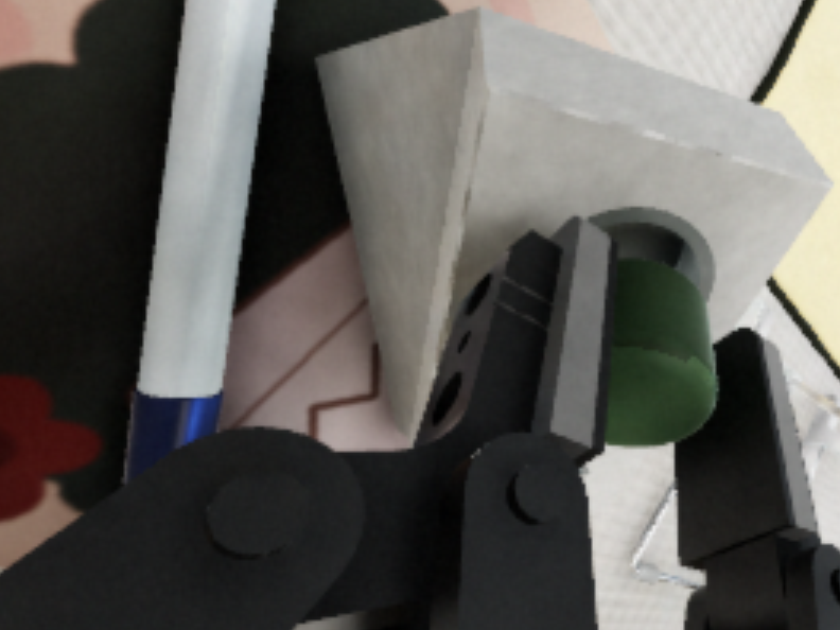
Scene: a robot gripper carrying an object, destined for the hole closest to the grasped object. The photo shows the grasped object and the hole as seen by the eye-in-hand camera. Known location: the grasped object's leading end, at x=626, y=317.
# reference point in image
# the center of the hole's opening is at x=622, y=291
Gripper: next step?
Tilt the object's rear end 12° right and 3° to the far side, pivoting on its leading end. Move the object 0.5 mm right and 1.5 mm to the near side. Then guide it straight in.
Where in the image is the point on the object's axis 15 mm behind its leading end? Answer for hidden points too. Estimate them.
x=625, y=384
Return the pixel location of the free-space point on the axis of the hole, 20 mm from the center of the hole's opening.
x=646, y=376
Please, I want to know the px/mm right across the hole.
5.4
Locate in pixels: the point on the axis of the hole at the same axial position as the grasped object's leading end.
x=628, y=310
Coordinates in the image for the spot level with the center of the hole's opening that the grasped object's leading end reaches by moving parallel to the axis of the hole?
x=621, y=297
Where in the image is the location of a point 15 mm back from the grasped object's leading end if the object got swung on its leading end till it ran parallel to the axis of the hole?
x=644, y=383
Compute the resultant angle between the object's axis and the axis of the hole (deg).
12
